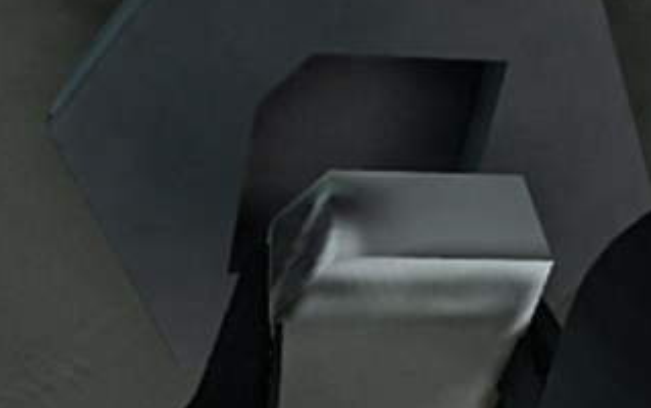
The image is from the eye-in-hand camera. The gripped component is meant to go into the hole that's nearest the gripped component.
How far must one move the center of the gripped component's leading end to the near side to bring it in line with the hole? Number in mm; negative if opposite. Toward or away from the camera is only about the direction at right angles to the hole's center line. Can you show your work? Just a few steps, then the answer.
Leading end at (375, 280), hole at (361, 172)
Gap along the axis ≈ 19.5 mm
Pushed straight in, it lands at (368, 211)
Its miss has a component of 39.6 px to the far side
Scale that way ≈ 5.63 px/mm
Offset = 39.6 / 5.63 = 7.0 mm
Final answer: 7.0
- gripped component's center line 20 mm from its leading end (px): (387, 373)
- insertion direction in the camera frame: [-0.04, -0.49, 0.87]
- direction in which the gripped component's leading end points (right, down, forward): [-0.06, -0.53, 0.84]
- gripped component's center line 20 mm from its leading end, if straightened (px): (384, 367)
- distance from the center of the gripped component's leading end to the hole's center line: 7.0 mm
